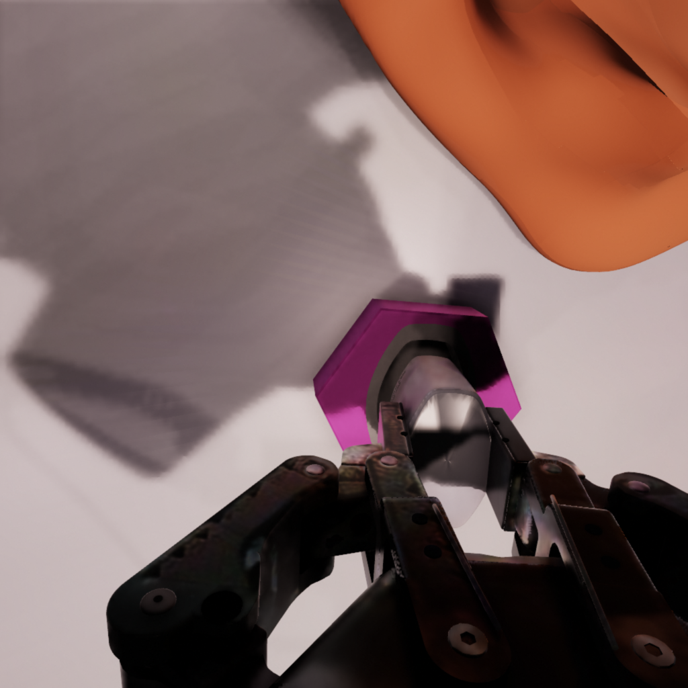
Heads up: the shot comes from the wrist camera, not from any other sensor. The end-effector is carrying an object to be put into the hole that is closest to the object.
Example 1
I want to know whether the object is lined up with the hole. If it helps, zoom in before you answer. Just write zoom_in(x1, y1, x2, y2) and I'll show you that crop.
zoom_in(290, 250, 510, 470)
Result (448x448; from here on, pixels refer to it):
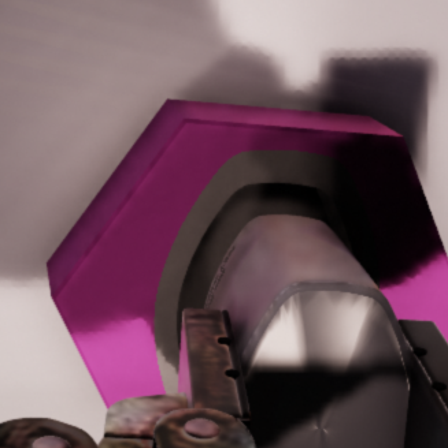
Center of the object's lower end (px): (277, 333)
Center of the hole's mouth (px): (267, 311)
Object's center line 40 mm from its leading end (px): (314, 415)
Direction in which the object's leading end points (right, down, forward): [0.02, -0.18, 0.98]
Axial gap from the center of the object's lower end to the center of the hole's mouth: 7 mm
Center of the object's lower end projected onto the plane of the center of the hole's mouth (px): (269, 320)

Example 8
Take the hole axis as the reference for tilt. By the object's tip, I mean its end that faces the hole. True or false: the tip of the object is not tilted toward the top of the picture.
True

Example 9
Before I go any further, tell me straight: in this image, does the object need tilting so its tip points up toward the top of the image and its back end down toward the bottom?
Yes

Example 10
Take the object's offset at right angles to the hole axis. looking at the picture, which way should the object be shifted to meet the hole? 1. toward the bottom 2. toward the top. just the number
2

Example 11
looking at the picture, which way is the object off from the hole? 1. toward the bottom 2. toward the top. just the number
1

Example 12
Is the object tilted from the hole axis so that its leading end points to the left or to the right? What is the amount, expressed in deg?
Right, 7 degrees
